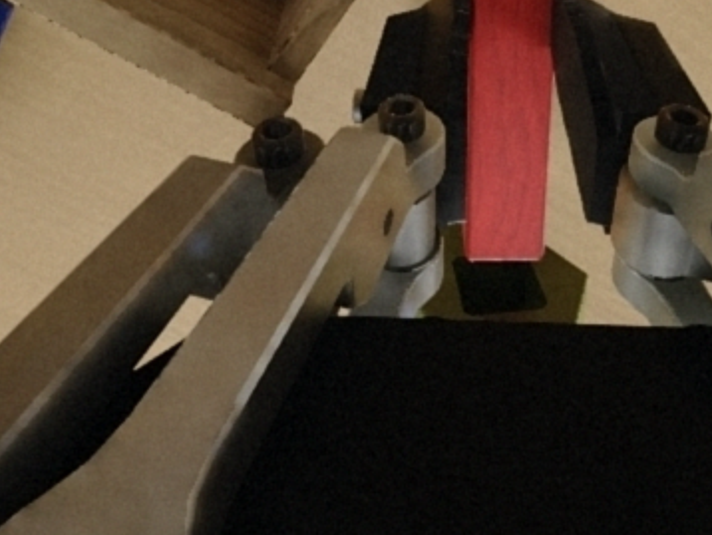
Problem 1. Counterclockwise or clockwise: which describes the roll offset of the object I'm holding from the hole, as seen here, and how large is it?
Clockwise, 6°.

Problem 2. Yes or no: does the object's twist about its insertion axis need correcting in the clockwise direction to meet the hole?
No
